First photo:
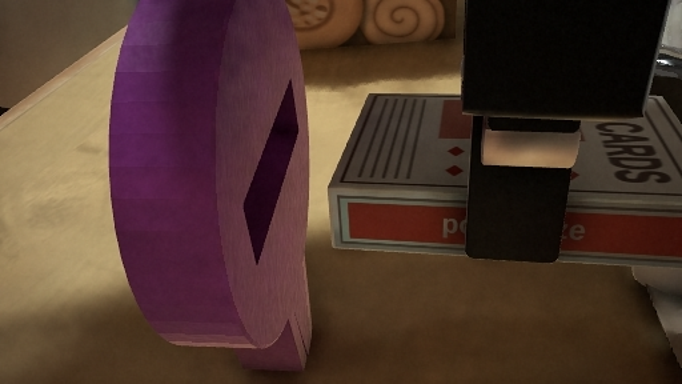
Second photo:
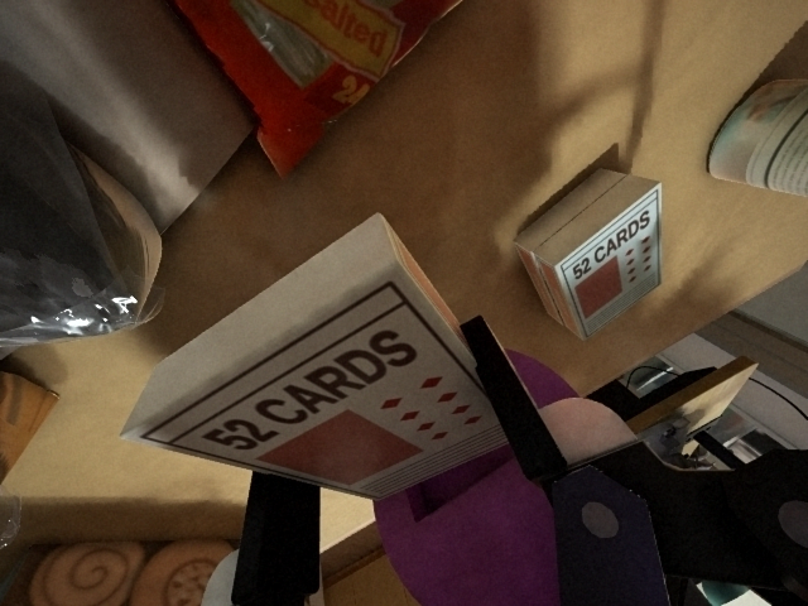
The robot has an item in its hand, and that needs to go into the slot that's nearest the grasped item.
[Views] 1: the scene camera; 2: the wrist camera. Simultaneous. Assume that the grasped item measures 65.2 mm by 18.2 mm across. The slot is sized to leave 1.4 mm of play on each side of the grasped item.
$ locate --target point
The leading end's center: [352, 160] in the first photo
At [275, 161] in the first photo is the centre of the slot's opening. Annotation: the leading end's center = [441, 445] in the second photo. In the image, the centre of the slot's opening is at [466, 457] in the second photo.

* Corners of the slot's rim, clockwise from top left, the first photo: [290, 77], [298, 131], [256, 267], [242, 205]
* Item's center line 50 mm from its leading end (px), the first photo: [529, 166]
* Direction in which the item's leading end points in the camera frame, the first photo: [-0.98, -0.04, 0.20]
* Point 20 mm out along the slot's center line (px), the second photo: [445, 447]
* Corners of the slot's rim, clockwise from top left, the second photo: [400, 474], [514, 393], [547, 435], [415, 523]
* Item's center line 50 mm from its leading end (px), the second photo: [367, 399]
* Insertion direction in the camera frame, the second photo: [0.56, 0.53, 0.63]
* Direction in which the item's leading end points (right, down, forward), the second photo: [0.50, 0.58, 0.65]
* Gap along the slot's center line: 23.1 mm
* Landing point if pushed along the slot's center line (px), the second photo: [466, 457]
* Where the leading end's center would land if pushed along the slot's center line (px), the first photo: [275, 161]
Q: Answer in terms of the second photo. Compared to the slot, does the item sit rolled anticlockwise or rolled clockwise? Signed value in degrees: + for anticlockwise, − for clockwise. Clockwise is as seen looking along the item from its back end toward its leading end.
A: -8.1
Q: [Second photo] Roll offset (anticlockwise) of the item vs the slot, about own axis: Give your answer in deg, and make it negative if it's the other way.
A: -8.1
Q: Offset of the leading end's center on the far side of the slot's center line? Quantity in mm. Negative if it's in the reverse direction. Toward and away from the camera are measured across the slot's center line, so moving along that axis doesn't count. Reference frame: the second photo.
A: -0.3
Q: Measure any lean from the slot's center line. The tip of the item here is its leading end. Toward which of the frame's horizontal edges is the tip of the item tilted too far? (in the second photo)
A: Toward the bottom edge
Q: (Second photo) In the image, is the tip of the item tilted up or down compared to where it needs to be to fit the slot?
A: down
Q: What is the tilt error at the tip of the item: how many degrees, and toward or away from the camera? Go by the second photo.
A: 2.8° away from the camera
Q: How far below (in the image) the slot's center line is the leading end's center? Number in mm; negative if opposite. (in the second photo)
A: 0.0
